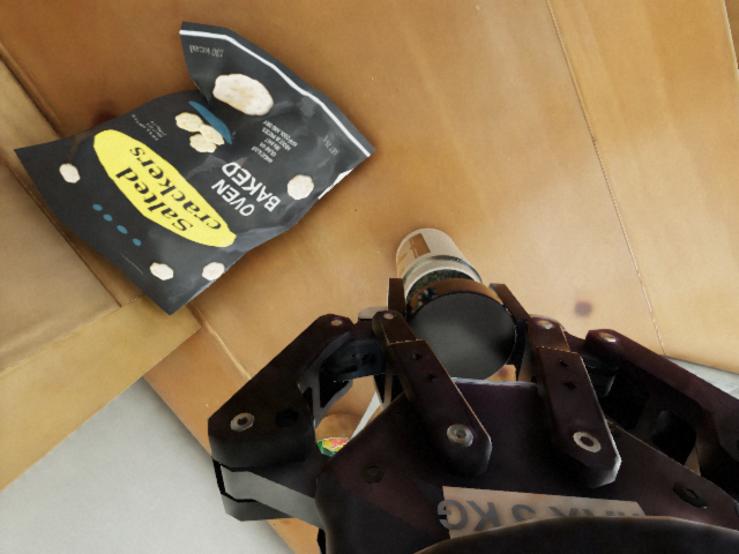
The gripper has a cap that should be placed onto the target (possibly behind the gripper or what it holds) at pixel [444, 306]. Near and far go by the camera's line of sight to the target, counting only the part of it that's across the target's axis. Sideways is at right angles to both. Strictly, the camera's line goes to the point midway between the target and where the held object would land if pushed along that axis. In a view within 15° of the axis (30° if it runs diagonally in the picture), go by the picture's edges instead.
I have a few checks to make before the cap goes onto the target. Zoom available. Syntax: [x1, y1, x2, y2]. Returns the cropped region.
[360, 190, 530, 360]
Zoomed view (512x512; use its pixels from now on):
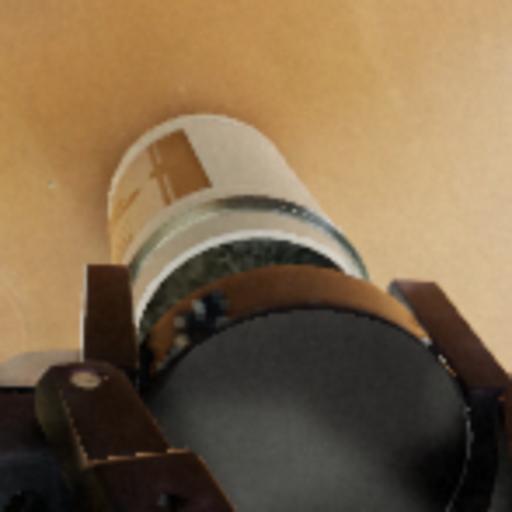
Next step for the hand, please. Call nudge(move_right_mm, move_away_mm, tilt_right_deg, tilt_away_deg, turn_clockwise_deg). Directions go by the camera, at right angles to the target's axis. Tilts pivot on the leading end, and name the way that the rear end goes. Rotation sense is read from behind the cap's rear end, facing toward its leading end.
nudge(-0.3, -0.7, 0, -4, 0)
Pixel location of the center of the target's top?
(254, 351)
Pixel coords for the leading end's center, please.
(278, 409)
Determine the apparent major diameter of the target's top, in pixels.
259 px
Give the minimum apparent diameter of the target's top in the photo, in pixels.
231 px
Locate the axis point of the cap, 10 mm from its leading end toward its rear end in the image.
(292, 449)
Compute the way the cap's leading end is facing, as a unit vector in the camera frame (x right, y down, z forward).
[0.04, -0.39, 0.92]
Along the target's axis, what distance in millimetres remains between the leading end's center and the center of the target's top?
19 mm
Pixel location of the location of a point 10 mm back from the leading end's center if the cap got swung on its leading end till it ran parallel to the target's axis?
(291, 444)
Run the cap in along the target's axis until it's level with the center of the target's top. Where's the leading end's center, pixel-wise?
(258, 354)
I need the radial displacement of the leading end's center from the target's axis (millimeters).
1 mm
